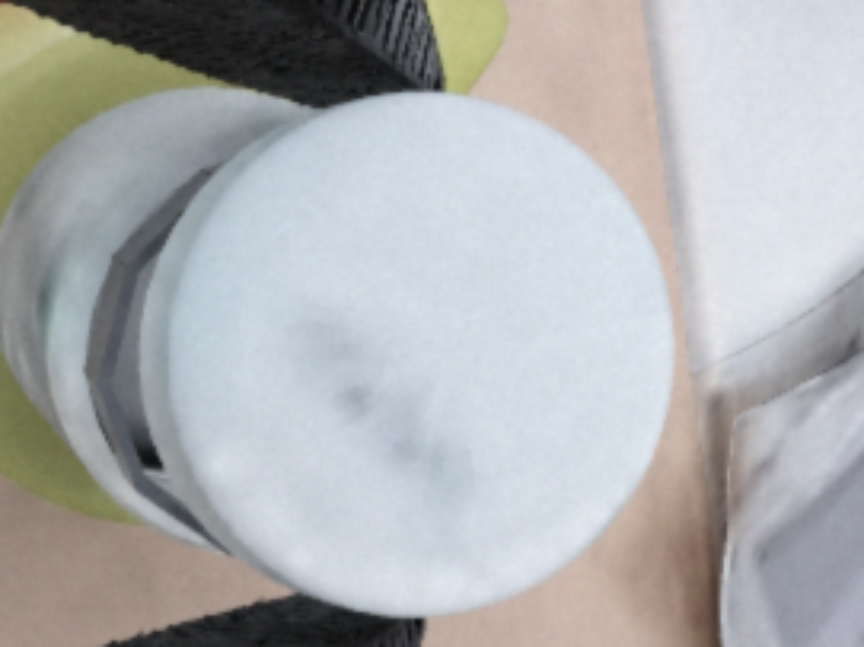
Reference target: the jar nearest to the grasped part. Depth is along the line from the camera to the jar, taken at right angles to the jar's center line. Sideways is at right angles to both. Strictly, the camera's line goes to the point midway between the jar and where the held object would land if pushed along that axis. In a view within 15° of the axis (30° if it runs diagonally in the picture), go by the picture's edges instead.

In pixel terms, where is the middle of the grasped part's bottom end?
(415, 352)
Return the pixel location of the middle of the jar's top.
(338, 359)
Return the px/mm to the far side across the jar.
7.8
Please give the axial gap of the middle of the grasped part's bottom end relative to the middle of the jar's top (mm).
14.3 mm
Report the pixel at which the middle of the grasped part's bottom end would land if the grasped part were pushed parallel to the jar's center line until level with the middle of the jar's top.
(370, 327)
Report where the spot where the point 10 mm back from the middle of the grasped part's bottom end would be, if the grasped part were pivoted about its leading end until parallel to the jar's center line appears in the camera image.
(449, 371)
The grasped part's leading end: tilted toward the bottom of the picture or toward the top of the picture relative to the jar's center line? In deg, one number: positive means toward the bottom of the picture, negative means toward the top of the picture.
11
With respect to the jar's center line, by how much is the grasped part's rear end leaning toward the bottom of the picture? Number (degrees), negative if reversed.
-11
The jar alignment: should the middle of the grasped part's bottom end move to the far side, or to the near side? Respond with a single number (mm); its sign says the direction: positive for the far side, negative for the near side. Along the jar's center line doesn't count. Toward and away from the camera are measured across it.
-1.1
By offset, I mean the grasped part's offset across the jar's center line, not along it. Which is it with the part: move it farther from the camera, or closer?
Move it closer to the camera, 1.1 mm.
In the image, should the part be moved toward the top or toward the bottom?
Bottom
